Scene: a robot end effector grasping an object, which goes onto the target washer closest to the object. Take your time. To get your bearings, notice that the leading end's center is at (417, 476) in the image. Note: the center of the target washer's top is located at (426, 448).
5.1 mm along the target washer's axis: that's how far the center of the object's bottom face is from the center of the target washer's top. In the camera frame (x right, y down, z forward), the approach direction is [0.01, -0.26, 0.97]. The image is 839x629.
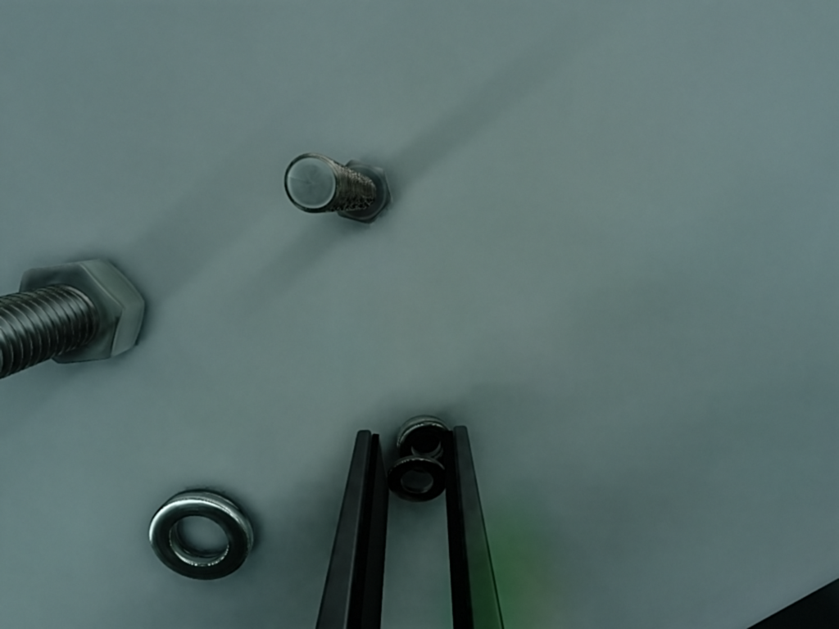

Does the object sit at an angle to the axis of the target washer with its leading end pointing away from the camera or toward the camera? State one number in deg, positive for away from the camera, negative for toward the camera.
-11
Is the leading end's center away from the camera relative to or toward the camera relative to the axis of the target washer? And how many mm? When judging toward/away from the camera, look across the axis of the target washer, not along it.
7 mm away
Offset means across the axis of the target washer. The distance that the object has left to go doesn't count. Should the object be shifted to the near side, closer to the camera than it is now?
Yes
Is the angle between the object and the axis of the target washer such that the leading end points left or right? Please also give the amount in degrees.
0°
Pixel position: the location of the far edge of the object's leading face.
(417, 497)
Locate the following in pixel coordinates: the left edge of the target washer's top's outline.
(397, 448)
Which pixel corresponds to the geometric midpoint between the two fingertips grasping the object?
(415, 459)
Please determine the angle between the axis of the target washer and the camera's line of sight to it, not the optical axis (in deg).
33
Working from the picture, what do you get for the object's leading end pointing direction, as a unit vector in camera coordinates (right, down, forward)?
[0.01, -0.44, 0.90]
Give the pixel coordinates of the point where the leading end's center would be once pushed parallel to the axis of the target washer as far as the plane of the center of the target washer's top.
(417, 467)
